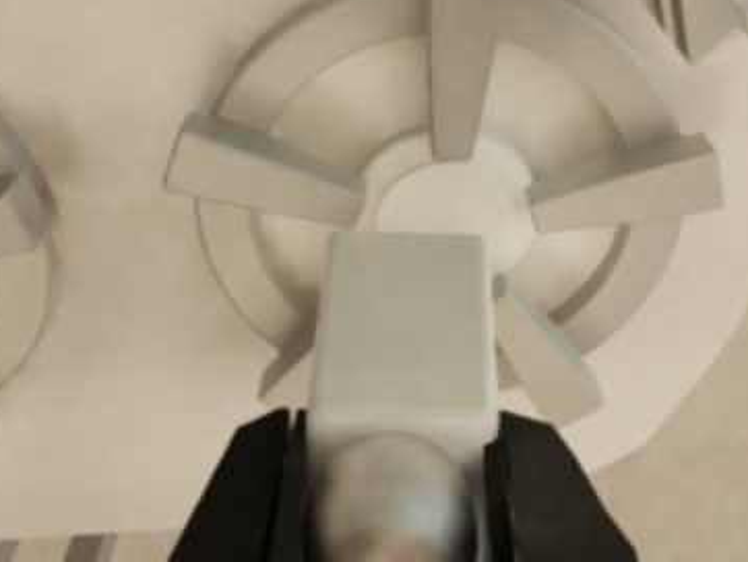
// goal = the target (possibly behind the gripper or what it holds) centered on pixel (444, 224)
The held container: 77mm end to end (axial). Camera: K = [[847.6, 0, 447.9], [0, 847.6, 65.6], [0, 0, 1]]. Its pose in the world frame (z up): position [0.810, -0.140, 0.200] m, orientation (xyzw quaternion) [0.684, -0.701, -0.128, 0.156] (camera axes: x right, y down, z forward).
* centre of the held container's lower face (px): (405, 303)
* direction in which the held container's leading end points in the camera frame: [-0.03, -0.25, 0.97]
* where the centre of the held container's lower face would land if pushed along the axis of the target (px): (406, 214)
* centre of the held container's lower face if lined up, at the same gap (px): (450, 314)
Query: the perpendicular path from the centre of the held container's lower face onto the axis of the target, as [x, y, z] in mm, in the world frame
[-3.5, -9.8, 0.0]
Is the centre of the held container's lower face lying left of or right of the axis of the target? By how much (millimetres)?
10 mm left
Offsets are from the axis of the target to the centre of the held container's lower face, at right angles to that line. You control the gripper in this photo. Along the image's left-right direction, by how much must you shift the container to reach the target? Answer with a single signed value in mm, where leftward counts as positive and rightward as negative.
-10 mm
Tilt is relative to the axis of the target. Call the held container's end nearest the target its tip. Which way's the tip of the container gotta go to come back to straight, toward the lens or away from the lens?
Toward
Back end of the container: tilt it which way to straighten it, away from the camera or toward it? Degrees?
Away from the camera, 8°
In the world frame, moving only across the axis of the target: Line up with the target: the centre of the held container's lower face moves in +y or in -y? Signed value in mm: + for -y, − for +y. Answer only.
10
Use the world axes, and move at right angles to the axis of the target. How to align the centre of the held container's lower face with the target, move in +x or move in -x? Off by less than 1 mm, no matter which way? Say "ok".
-x
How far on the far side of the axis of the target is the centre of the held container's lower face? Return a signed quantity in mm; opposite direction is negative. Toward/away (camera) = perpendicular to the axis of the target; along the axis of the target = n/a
-4
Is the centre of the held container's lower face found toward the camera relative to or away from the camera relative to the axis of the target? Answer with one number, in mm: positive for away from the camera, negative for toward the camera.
-4
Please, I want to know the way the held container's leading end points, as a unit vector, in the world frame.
[-0.15, -0.01, -0.99]
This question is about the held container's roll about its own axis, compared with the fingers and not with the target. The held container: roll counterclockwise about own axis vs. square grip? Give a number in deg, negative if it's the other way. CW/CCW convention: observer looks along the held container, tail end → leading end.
-4
